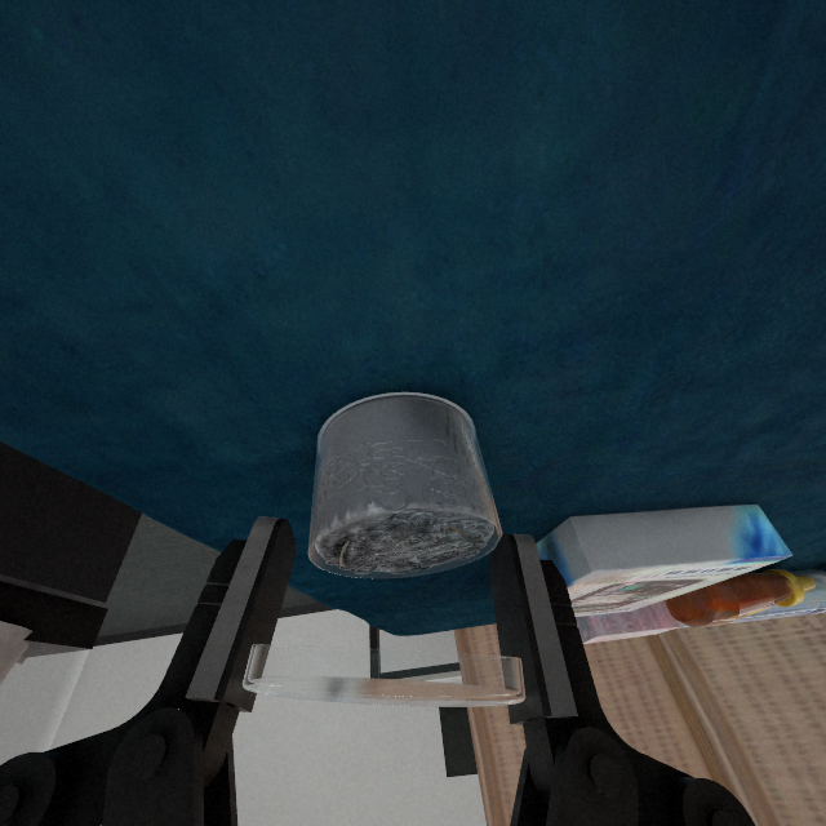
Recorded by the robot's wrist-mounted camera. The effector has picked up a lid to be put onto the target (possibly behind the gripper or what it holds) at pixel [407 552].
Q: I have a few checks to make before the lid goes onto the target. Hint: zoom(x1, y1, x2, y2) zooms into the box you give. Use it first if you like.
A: zoom(180, 300, 690, 810)
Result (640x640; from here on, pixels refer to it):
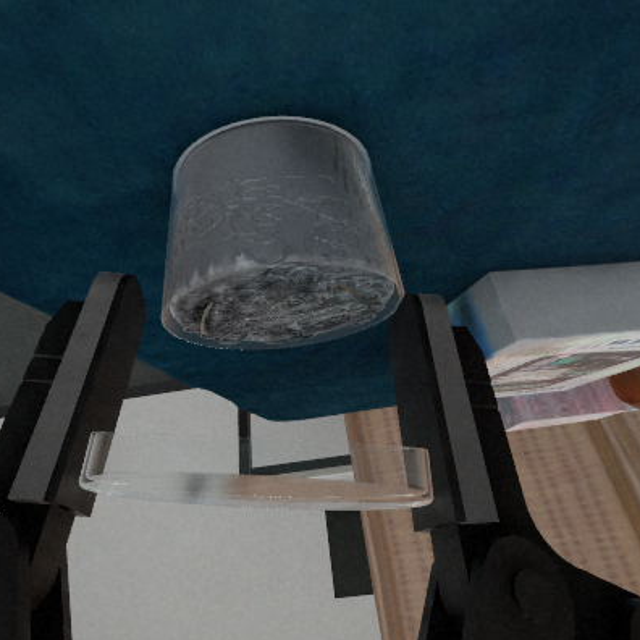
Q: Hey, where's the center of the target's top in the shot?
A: [285, 317]
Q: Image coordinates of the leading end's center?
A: [261, 441]
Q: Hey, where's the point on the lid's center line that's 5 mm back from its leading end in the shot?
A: [259, 475]
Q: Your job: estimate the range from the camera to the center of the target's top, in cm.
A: 11.4 cm
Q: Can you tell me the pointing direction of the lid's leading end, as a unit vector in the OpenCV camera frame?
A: [0.04, -0.82, 0.57]
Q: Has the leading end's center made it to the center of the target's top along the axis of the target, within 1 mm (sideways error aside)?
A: No
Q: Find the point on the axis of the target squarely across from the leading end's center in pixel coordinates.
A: [296, 443]
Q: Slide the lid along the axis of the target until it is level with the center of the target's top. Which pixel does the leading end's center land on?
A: [255, 304]
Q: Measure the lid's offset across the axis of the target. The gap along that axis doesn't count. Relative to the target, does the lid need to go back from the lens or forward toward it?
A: Back from the lens, 10.5 mm.
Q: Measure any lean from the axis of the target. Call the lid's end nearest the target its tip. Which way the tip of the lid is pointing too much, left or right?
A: It points too much to the right.
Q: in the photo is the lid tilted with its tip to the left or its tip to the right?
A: right
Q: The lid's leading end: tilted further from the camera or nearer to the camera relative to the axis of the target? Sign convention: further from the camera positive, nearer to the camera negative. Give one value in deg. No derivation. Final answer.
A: -4
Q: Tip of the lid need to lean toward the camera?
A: No
